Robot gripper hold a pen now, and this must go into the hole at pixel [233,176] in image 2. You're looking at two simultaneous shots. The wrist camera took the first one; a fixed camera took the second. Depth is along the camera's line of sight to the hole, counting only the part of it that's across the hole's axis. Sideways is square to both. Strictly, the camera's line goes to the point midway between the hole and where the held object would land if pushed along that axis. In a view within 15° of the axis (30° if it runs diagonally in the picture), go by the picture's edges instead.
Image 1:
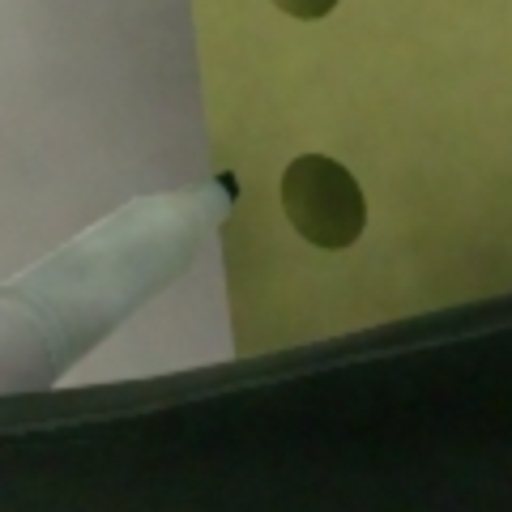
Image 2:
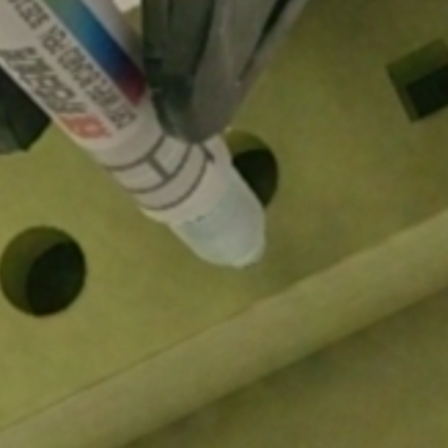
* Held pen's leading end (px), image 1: (233, 183)
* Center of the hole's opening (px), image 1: (322, 202)
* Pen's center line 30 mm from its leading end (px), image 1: (30, 331)
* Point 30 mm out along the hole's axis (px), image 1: (102, 339)
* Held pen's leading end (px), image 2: (251, 254)
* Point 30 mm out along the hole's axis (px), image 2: (169, 128)
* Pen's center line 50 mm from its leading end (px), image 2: (139, 127)
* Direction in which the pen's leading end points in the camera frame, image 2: [0.21, 0.24, 0.95]
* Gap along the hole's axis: 2.0 mm
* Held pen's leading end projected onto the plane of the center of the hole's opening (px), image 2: (255, 257)
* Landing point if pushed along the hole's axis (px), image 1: (246, 175)
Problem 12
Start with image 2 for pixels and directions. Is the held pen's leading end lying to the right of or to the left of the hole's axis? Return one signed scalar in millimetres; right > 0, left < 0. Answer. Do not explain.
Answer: 2.2
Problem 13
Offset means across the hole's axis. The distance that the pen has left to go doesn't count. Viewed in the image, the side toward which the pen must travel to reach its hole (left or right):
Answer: Left
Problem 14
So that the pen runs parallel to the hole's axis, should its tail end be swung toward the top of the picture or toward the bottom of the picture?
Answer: Down
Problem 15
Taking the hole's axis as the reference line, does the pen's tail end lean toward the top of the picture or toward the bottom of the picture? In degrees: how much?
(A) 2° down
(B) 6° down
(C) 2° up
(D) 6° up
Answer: D
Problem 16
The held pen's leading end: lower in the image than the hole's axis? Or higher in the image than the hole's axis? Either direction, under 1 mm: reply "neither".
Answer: Lower
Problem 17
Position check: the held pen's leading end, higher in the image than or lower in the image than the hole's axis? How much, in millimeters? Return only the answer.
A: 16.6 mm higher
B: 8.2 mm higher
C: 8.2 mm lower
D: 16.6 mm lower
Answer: C
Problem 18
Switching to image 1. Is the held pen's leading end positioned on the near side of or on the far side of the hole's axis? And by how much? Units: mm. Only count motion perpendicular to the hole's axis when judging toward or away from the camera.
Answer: Far side, 6.4 mm
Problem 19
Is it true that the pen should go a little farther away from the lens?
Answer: No
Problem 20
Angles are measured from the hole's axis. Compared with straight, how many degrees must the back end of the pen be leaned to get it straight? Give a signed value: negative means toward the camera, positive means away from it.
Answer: +3°
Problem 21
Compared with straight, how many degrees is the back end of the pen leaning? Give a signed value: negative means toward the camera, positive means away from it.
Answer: -3°
